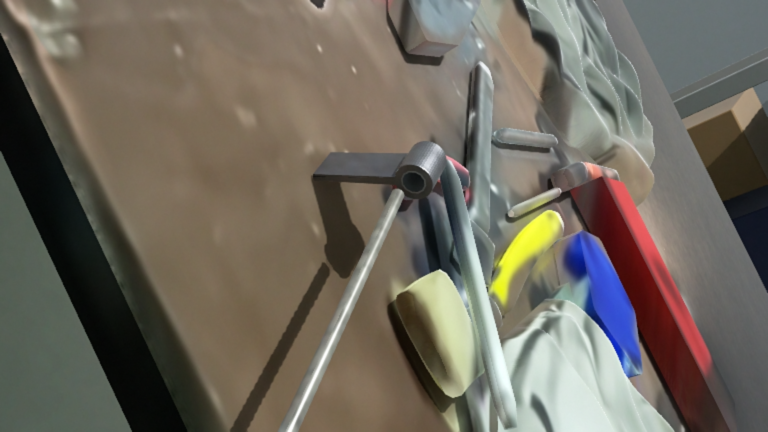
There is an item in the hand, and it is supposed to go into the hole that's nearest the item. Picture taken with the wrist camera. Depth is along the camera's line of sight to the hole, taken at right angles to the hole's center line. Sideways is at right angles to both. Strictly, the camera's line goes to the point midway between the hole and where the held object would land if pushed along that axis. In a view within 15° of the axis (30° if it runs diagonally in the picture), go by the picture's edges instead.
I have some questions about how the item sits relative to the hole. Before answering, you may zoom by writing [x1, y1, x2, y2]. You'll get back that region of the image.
[360, 160, 460, 260]
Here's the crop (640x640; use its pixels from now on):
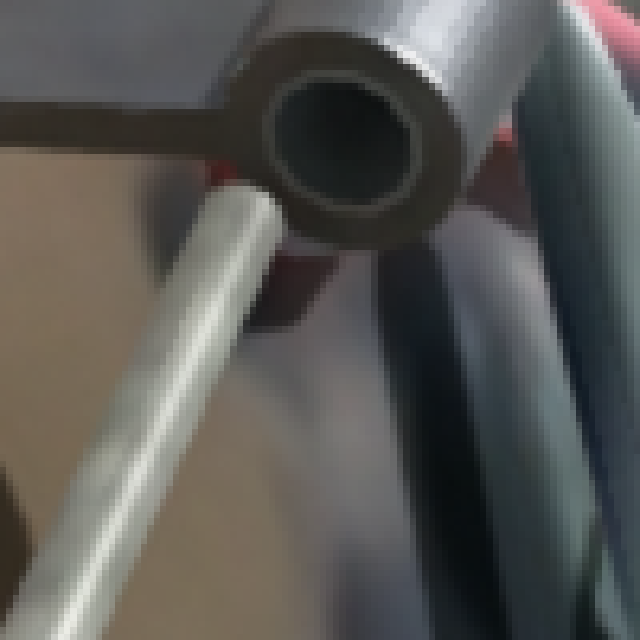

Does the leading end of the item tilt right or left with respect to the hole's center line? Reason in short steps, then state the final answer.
Leading end at (242, 219)
30 mm back along its center line: (105, 515)
If it were straight, that would be at (71, 496)
The difference has a component of 39.1 px right
At about 18.02 px/mm, that's 39.1 / 18.02 = 2.2 mm
Its back end leans asin(2.2 / 30) = 4° that way, so its leading end points left
Answer: Left

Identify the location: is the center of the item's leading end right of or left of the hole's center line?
Left

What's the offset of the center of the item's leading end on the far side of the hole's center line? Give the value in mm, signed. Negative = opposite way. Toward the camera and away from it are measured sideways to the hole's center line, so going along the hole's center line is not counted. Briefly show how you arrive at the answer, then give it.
Leading end at (242, 219), hole at (342, 142)
Gap along the axis ≈ 8.5 mm
Pushed straight in, it lands at (286, 148)
Its miss has a component of 34.6 px away from the camera
Scale that way ≈ 13.27 px/mm
Offset = 34.6 / 13.27 = 2.6 mm
Answer: 2.6

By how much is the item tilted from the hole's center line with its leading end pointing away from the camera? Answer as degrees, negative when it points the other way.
0

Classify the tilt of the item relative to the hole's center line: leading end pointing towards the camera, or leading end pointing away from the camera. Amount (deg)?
0 degrees
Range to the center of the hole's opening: 31.7 cm
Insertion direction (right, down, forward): [0.33, -0.53, 0.78]
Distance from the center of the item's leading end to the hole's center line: 3.8 mm
